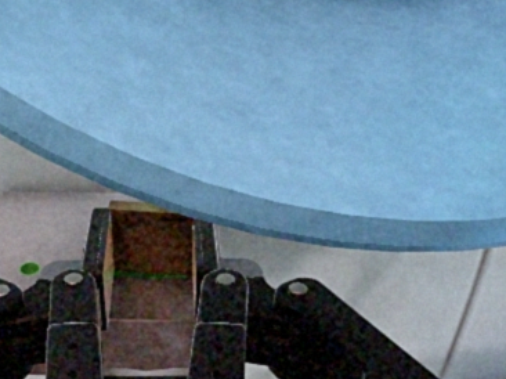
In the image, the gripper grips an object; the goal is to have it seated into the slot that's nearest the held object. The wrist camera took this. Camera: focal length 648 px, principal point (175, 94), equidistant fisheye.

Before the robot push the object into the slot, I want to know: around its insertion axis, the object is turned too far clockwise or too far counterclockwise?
Too far clockwise
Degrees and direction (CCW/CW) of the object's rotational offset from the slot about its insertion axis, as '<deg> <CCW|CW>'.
5.9 CW
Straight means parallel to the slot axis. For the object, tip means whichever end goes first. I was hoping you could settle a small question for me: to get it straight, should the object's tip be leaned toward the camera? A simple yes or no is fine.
No
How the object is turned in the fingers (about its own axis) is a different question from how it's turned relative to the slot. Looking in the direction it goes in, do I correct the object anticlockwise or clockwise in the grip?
anticlockwise
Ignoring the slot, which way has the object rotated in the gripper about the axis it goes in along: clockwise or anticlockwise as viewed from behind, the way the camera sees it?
clockwise
